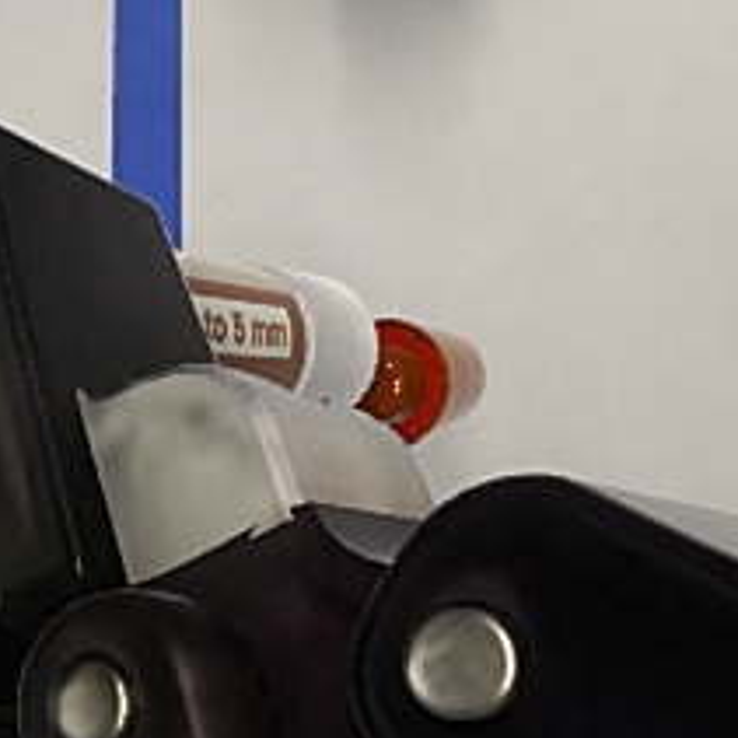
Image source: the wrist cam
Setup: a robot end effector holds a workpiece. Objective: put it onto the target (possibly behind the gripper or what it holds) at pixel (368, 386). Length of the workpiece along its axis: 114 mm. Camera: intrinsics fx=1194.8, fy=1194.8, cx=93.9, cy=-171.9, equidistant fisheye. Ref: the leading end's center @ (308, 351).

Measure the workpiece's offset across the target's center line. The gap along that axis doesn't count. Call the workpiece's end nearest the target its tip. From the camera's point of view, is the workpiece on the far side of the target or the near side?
The near side

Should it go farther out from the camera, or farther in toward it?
Farther out from the camera, 2.7 mm.
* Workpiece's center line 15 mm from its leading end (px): (243, 346)
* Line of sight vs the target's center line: 24 deg
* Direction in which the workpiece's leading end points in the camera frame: [0.60, 0.39, 0.70]
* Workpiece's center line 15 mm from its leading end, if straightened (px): (244, 352)
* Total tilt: 2 deg
